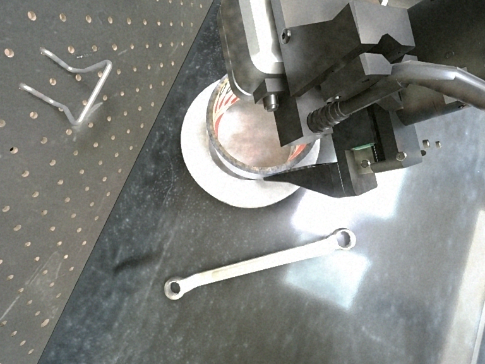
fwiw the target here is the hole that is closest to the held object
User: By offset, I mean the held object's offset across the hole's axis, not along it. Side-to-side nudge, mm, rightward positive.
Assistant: -6.6 mm
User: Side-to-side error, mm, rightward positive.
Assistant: 6.6 mm
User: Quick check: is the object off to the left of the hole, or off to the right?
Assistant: It's off to the right.
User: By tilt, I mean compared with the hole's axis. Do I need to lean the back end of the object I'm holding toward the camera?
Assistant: No.
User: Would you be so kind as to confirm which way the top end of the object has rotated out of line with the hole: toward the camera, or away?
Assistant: Toward
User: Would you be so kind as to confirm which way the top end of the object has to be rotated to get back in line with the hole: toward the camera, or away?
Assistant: Away
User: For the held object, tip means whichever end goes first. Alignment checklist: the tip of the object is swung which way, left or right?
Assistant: left
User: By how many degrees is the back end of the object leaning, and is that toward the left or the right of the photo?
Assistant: 2.6°, toward the right.
